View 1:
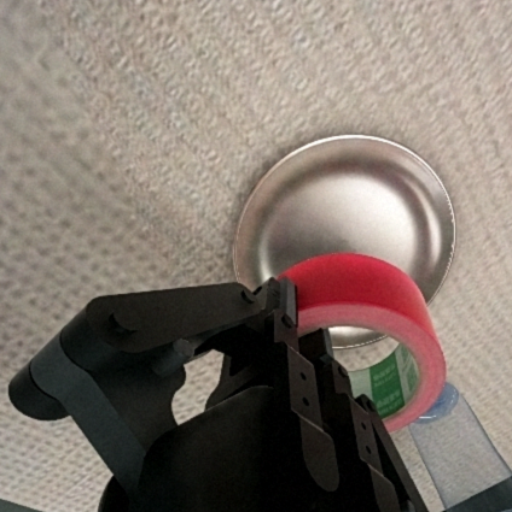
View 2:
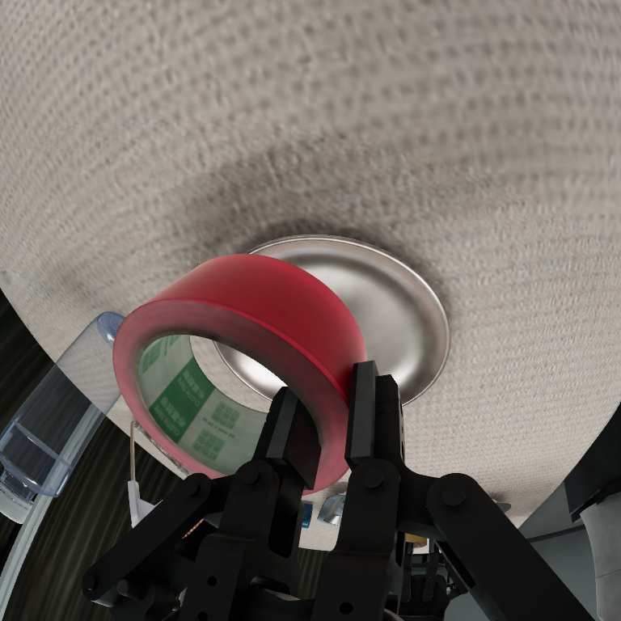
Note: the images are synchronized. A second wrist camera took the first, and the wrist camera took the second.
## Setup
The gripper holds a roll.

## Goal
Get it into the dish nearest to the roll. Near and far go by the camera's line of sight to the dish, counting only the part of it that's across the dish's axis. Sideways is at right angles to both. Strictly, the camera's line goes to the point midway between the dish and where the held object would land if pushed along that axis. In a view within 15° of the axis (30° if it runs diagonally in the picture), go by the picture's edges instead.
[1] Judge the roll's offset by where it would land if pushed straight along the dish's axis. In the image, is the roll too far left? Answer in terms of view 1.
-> Yes
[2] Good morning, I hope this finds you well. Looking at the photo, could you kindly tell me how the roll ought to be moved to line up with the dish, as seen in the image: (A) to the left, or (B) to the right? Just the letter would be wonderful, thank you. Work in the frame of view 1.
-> B
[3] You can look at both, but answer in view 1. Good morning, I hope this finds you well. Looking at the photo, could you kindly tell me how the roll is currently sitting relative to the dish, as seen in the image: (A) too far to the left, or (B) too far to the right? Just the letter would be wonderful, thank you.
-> A
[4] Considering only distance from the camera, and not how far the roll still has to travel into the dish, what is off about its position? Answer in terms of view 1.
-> It is too far from the camera
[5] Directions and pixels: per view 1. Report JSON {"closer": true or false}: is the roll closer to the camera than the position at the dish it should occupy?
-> {"closer": false}
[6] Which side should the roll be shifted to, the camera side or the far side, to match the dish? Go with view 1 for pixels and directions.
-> The camera side, 26.8 mm.
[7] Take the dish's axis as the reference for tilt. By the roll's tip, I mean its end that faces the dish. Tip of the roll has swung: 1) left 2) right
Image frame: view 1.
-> 2
